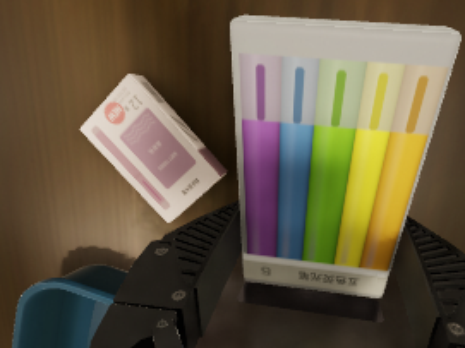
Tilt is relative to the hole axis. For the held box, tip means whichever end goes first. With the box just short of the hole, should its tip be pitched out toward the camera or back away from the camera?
Out toward the camera
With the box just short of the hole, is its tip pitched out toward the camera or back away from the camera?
Back away from the camera
